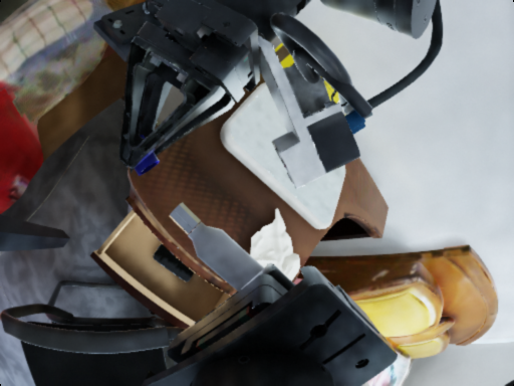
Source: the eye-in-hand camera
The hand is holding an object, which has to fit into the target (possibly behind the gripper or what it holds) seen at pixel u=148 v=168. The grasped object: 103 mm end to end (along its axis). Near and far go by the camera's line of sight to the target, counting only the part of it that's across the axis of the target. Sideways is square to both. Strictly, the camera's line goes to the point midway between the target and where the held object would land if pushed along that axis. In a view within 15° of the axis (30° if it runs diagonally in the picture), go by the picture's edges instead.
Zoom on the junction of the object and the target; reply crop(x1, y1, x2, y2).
crop(100, 130, 240, 270)
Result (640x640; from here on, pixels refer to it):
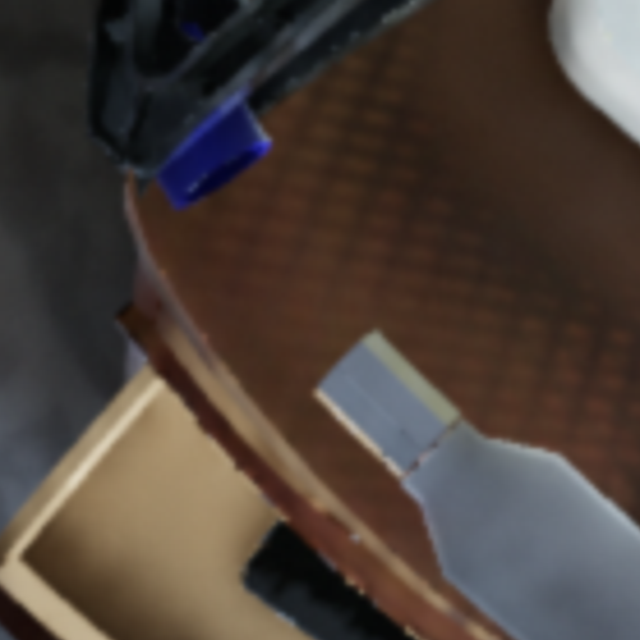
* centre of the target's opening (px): (222, 175)
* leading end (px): (345, 362)
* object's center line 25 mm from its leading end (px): (463, 476)
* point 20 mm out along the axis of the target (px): (293, 284)
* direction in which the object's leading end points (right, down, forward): [-0.71, -0.70, -0.10]

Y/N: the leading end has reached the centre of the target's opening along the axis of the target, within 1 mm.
no
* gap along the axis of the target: 34.2 mm
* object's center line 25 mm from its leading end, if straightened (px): (440, 492)
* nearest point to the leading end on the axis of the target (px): (346, 361)
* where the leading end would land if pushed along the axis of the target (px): (221, 176)

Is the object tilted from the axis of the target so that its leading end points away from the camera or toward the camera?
away

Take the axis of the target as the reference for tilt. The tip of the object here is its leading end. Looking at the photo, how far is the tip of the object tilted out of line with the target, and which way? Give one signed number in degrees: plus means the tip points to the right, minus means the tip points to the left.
-10°

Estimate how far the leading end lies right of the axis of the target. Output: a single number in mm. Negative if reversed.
-0.2

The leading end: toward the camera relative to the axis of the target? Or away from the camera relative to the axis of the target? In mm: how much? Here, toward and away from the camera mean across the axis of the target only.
Unclear from this view: somewhere between 6.0 mm toward and 13.0 mm away. I'd look again from closer, or from another side.
